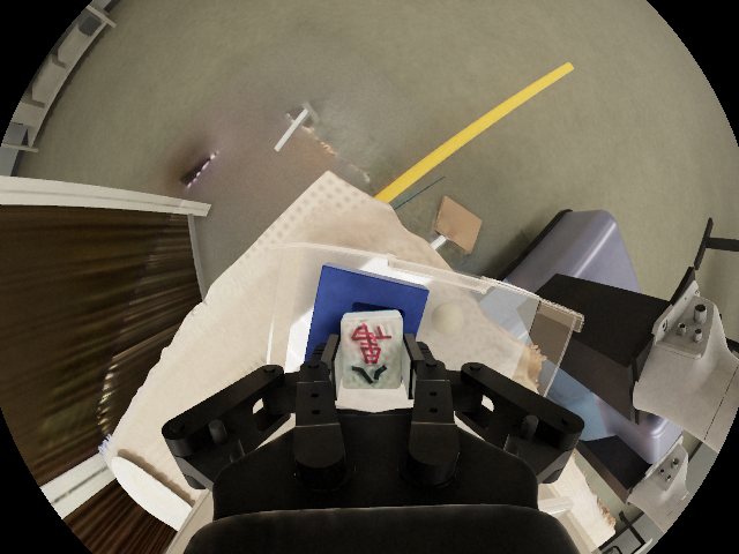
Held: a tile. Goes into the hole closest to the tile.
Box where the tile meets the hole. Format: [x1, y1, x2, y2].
[320, 260, 440, 380]
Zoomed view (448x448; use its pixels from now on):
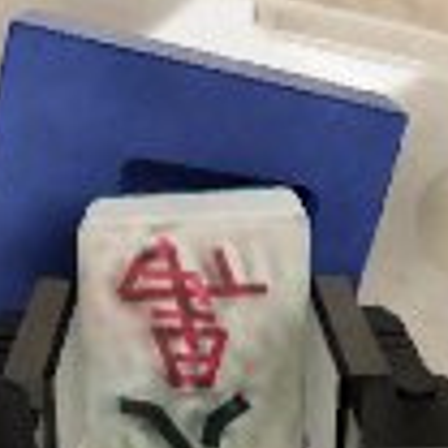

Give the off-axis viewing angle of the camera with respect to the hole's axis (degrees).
21°

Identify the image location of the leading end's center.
(192, 315)

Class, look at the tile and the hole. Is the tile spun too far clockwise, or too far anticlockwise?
anticlockwise

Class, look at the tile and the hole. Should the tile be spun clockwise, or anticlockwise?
clockwise

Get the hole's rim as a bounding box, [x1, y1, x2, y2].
[72, 146, 322, 418]

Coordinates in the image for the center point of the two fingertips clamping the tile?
(193, 352)

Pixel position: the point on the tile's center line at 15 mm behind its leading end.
(193, 347)

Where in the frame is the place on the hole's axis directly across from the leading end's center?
(194, 315)

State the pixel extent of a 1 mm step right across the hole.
5.7

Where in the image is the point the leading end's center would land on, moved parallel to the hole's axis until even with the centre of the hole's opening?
(191, 288)

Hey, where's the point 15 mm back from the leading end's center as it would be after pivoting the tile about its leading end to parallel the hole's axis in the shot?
(193, 352)

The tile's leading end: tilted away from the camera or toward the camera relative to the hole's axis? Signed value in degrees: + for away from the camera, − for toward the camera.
3

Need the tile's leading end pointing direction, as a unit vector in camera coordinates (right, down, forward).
[0.00, -0.09, 1.00]

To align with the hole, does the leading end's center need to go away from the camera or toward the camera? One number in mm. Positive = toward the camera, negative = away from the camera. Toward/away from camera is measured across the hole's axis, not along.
0.0

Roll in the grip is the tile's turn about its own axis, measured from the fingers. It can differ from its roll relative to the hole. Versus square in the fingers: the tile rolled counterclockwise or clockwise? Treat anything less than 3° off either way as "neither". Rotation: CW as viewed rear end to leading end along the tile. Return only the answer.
neither
